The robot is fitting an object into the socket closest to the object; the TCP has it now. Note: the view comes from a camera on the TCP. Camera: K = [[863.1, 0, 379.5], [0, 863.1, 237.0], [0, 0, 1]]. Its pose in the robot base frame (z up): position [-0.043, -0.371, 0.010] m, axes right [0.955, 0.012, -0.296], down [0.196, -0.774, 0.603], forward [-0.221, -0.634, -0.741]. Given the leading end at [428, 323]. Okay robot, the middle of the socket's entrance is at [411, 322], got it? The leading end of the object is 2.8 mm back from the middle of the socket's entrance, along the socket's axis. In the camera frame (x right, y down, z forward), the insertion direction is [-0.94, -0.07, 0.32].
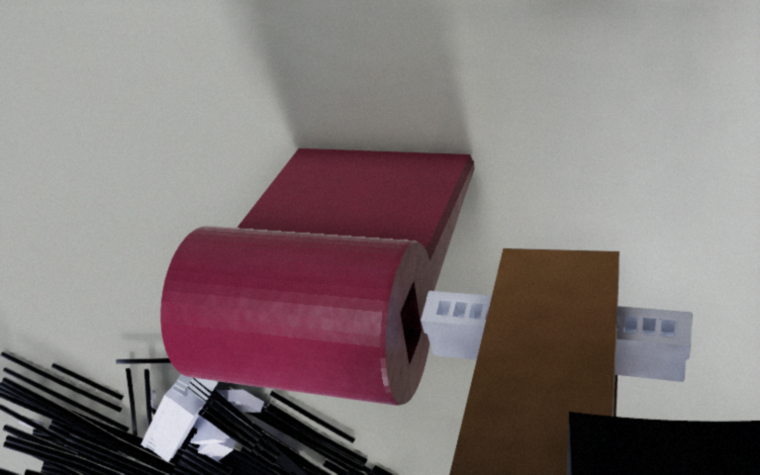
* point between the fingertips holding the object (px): [562, 317]
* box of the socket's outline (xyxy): [400, 279, 422, 365]
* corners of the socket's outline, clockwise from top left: [413, 279], [422, 332], [409, 365], [400, 312]
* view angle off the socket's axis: 74 deg
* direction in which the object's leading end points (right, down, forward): [-0.94, -0.06, 0.33]
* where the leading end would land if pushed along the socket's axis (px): [407, 320]
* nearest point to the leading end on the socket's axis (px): [432, 325]

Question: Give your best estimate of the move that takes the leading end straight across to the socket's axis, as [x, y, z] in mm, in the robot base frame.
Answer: [0.2, -1.4, -1.2]

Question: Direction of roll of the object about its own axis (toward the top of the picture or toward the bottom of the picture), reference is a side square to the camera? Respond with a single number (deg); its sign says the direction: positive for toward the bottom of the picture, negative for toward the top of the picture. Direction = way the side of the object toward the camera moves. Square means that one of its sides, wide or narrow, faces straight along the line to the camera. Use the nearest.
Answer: -35

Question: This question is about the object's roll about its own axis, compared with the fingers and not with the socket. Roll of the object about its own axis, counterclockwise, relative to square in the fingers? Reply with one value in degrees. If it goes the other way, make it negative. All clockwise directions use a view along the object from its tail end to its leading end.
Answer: 10

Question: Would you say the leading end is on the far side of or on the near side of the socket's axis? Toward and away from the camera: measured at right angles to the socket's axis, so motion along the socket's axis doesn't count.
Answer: near side

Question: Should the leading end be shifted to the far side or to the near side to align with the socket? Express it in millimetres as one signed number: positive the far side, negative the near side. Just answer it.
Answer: 2

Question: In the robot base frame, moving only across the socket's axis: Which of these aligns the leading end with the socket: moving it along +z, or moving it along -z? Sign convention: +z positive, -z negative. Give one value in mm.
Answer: -1

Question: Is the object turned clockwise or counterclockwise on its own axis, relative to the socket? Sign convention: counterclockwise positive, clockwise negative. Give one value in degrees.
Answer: 11

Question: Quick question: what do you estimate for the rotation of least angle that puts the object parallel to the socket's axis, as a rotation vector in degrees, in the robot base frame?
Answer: [0, 0, 0]

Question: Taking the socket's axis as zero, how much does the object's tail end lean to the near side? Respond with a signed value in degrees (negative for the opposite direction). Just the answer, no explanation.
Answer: 0

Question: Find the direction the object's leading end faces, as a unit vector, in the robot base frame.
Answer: [-0.98, -0.17, 0.00]
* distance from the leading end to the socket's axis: 2 mm
